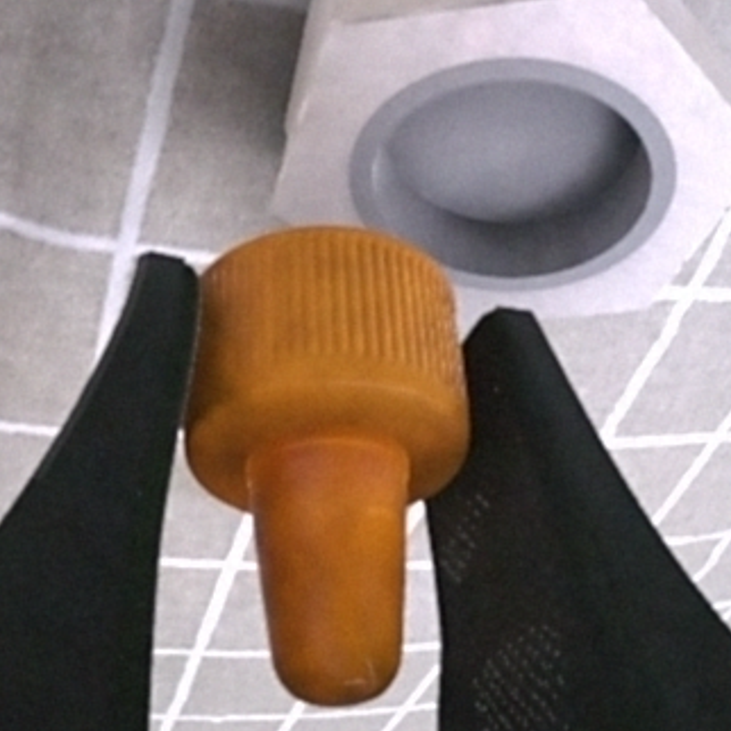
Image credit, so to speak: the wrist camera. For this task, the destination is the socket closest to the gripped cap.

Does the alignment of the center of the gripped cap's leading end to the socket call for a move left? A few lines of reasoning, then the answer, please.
Leading end at (320, 320), socket at (512, 189)
Gap along the axis ≈ 24.2 mm
Pushed straight in, it lands at (348, 176)
Its miss has a component of 165.3 px left
Scale that way ≈ 7.48 px/mm
Offset = 165.3 / 7.48 = 22.1 mm
Answer: No
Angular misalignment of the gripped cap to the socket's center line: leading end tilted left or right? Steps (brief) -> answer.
Leading end at (320, 320)
30 mm back along its center line: (333, 549)
If it were straight, that would be at (273, 556)
The difference has a component of 60.0 px right
At about 10.37 px/mm, that's 60.0 / 10.37 = 5.8 mm
Its rear end leans asin(5.8 / 30) = 11° that way, so its leading end points left
Answer: Left
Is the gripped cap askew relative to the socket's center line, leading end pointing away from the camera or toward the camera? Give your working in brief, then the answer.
If it were straight, the gripped cap would be seen about 54° from end-on
It's seen about 49° from end-on
Its rear end leans 54 - 49 = 5° toward the camera, so its leading end points away from the camera
Answer: Away
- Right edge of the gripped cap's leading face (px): (455, 314)
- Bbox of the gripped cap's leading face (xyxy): [183, 221, 456, 399]
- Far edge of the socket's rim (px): (495, 277)
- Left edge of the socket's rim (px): (372, 176)
